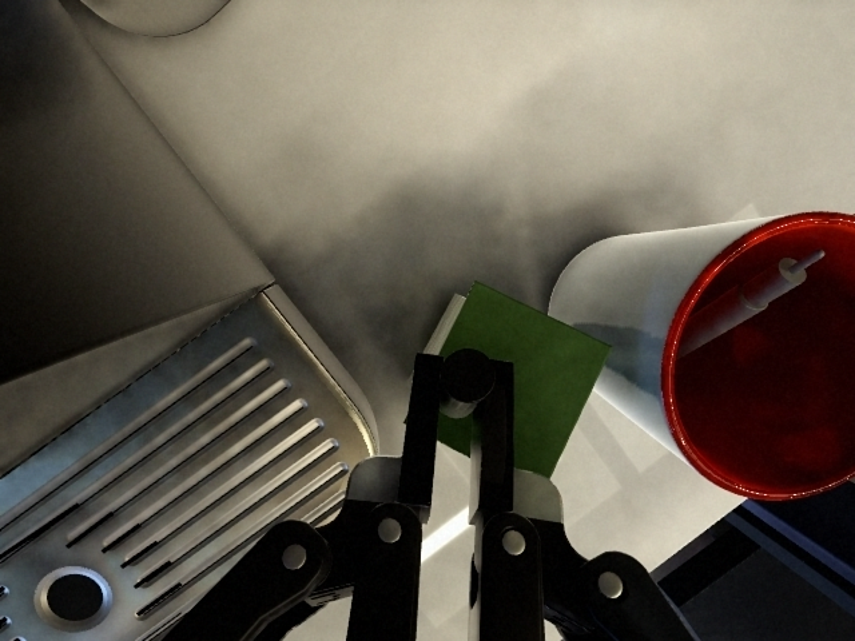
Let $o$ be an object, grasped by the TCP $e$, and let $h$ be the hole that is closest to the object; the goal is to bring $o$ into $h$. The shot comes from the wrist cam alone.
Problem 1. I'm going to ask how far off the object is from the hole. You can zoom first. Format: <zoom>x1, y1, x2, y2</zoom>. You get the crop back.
<zoom>390, 340, 530, 480</zoom>
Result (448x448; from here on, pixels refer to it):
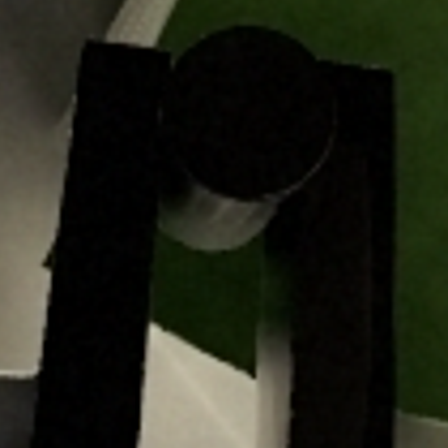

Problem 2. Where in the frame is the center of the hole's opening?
x=211, y=180

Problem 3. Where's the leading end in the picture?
x=212, y=184

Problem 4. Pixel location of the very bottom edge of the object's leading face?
x=213, y=251

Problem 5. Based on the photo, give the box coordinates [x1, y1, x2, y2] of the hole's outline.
[141, 109, 281, 251]

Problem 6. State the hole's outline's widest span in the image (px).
143 px

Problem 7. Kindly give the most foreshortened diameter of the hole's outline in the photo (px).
139 px

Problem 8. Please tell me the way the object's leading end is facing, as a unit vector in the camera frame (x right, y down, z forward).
[-0.01, 0.27, 0.96]

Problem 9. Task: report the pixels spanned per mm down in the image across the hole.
10.5

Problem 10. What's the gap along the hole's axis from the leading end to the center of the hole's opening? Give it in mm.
Unclear when looking along the axis: about 0 to 13 mm. A side view would help.

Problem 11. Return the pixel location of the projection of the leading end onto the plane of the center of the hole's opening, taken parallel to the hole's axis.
x=212, y=183

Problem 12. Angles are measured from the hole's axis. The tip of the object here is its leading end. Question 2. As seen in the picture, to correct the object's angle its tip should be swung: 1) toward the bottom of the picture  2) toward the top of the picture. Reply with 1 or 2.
2

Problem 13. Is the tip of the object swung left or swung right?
It's swung left.

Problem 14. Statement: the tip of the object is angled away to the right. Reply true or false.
false
